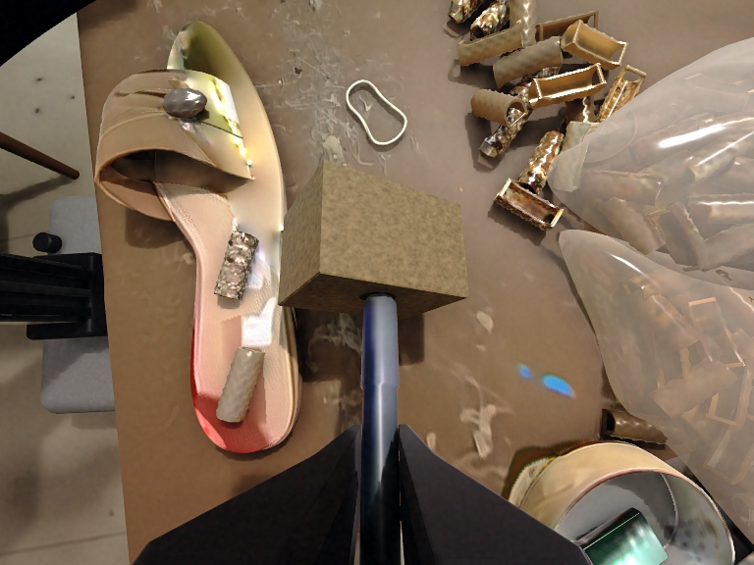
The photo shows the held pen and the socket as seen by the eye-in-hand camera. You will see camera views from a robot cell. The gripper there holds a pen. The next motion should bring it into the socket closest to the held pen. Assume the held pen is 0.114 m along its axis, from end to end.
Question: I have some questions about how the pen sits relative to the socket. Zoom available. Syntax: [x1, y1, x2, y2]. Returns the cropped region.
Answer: [290, 290, 450, 450]
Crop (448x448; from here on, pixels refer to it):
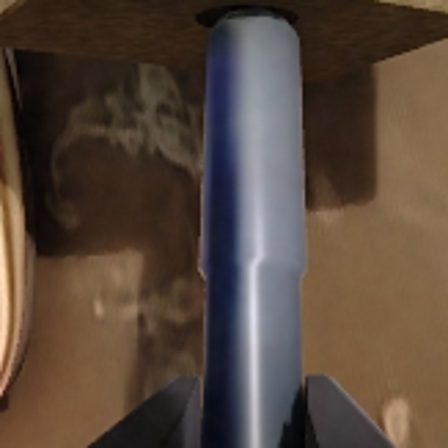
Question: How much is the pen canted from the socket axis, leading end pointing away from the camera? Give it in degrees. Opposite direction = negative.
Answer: 13
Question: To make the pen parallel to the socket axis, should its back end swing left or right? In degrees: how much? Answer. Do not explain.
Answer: 1° right
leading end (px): (253, 25)
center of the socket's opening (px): (246, 19)
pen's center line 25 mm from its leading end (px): (253, 197)
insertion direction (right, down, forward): [-0.01, -0.95, 0.31]
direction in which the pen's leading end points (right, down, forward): [0.00, -0.85, 0.52]
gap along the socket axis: 1.7 mm
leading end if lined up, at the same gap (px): (246, 30)
